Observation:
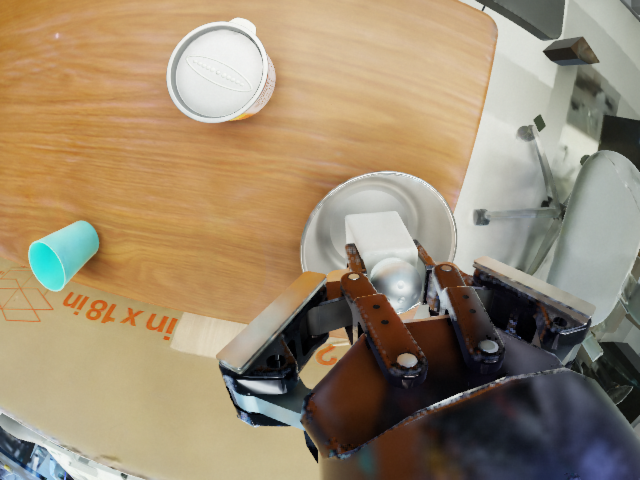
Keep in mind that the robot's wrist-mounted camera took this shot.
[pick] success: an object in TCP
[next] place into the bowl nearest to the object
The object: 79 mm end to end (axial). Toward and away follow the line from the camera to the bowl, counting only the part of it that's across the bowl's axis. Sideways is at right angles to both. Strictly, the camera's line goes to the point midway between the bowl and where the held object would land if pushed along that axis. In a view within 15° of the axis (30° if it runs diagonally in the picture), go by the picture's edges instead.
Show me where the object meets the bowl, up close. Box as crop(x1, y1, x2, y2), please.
crop(250, 0, 580, 330)
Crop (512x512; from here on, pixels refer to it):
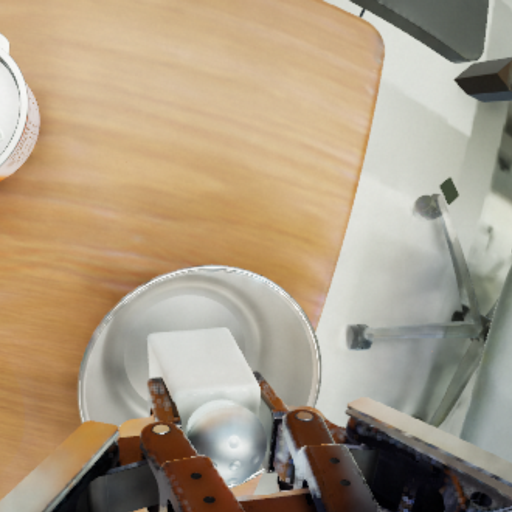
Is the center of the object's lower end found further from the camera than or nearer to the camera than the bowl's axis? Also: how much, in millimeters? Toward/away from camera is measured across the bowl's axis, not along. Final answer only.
18.6 mm nearer
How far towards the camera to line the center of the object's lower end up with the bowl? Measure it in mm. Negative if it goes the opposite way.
-18.6
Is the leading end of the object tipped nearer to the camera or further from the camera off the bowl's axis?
Further
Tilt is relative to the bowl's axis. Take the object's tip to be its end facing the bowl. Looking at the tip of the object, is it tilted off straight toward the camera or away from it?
Away
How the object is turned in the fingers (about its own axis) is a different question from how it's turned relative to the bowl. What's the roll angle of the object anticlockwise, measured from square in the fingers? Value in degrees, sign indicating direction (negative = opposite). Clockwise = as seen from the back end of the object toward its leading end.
+1
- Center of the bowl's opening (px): (206, 393)
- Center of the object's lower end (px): (189, 368)
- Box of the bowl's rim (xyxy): [82, 271, 317, 492]
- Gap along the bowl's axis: 6.7 mm
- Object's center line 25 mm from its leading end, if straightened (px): (202, 393)
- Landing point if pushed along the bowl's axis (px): (186, 362)
